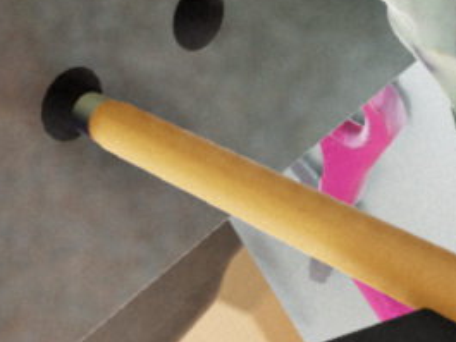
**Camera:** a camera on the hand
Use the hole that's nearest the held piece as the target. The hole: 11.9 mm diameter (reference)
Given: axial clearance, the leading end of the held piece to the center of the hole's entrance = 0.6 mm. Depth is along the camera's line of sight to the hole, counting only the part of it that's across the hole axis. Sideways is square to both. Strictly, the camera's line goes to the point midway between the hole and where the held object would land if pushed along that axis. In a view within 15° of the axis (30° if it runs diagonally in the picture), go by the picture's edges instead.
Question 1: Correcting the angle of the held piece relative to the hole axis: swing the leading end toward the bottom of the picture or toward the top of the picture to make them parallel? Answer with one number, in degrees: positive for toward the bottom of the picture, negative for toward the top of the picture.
0

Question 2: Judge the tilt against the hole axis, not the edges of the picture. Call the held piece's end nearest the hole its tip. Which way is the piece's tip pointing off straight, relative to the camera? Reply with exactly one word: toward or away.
away

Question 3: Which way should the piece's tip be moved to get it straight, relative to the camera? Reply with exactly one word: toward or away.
toward

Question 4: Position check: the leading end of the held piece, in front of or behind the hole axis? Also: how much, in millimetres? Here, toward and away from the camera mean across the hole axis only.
Behind, 2.3 mm
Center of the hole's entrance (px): [72, 104]
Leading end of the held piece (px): [84, 110]
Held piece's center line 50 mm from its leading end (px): [332, 231]
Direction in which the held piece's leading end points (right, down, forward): [-0.59, -0.21, 0.78]
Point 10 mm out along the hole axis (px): [115, 125]
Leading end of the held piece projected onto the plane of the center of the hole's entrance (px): [81, 109]
